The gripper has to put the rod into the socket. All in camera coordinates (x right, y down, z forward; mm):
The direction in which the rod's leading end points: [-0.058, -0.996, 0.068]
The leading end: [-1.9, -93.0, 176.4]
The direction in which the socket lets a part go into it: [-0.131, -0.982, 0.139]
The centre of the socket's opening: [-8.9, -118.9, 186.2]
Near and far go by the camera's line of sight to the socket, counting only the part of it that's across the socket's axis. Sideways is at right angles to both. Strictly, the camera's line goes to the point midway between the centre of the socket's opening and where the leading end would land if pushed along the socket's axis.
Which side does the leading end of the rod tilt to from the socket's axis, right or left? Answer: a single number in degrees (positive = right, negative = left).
4

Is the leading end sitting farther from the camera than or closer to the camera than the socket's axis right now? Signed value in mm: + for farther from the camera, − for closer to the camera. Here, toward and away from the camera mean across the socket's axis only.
-6

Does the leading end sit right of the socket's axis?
yes

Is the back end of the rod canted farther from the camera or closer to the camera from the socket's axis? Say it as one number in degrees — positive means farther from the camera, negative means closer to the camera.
4
